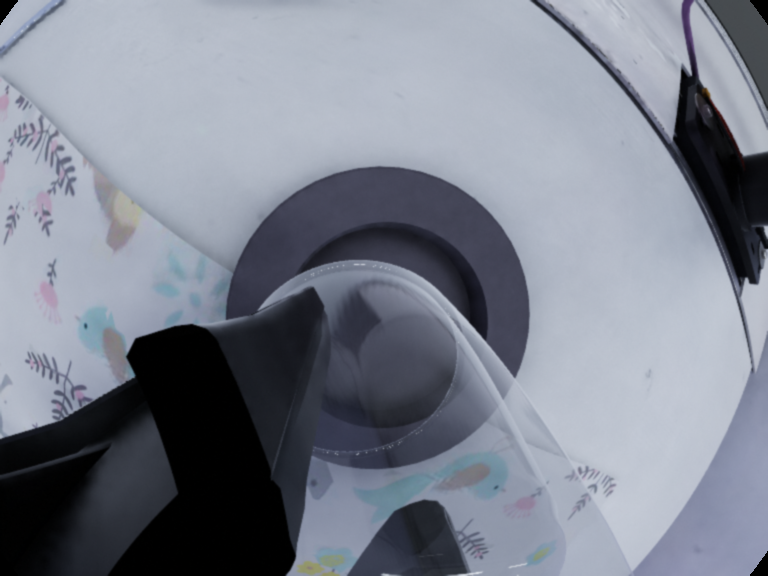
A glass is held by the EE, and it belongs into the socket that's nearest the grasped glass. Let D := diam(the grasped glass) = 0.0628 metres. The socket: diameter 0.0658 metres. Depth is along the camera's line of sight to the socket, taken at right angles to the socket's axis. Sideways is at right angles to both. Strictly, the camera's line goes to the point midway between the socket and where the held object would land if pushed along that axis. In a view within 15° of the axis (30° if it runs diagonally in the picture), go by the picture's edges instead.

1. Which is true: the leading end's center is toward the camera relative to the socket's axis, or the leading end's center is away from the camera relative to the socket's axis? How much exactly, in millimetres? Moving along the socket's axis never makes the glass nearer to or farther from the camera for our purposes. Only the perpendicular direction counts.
away, 3.7 mm

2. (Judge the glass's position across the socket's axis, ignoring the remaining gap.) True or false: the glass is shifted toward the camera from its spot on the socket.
False

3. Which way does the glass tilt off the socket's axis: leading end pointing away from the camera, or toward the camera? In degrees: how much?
toward, 11 degrees

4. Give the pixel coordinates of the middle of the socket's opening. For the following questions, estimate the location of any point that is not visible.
(389, 331)

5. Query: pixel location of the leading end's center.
(356, 373)

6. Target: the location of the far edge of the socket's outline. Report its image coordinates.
(430, 415)

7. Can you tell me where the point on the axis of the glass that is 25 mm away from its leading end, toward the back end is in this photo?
(372, 433)

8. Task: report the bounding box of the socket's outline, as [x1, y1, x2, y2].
[280, 221, 487, 427]

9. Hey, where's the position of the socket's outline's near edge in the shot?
(342, 231)

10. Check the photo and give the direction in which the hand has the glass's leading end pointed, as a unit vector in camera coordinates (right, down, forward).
[-0.21, -0.26, 0.94]

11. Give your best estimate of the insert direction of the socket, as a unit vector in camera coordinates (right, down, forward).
[-0.16, -0.07, 0.98]

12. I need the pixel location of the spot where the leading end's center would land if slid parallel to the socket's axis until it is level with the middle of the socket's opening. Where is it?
(353, 362)

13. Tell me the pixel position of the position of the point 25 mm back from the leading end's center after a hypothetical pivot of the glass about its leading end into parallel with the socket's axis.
(366, 414)

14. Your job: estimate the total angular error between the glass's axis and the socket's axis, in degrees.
12 degrees
